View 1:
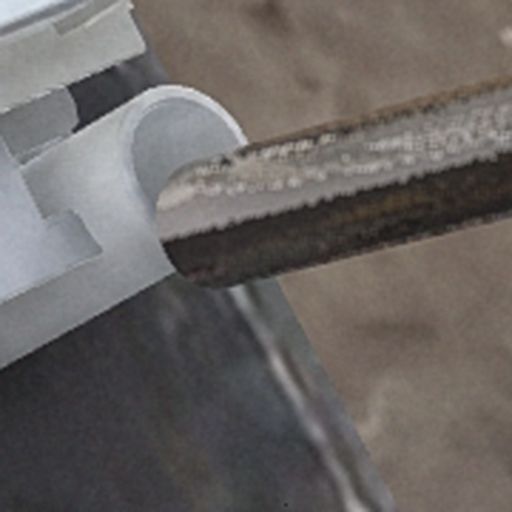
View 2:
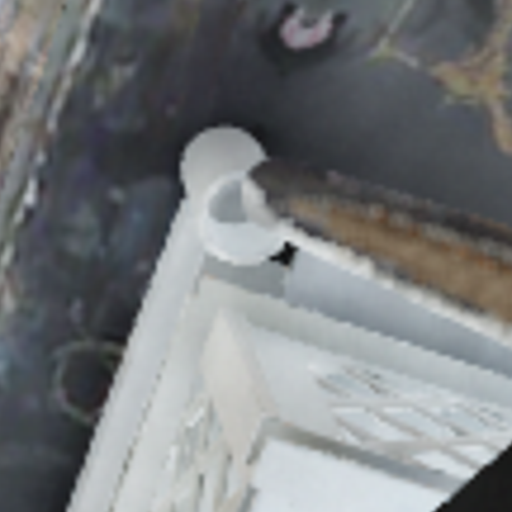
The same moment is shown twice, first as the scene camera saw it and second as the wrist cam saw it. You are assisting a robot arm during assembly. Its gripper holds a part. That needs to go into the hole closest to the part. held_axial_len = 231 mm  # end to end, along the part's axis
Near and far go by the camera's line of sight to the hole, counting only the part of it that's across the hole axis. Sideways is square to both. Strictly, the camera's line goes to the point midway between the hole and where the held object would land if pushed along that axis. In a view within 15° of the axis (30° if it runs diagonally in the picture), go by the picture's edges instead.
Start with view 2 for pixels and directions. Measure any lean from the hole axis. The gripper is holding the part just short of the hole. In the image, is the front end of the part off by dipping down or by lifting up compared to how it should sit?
down

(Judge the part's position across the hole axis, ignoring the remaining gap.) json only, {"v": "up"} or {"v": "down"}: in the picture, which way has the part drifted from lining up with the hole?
{"v": "up"}

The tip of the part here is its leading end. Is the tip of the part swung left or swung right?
It's swung left.

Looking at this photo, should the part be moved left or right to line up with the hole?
It should be moved left.

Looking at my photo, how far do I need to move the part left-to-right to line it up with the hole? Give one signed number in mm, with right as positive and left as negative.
-7 mm

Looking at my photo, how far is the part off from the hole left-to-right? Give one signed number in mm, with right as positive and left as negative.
+7 mm
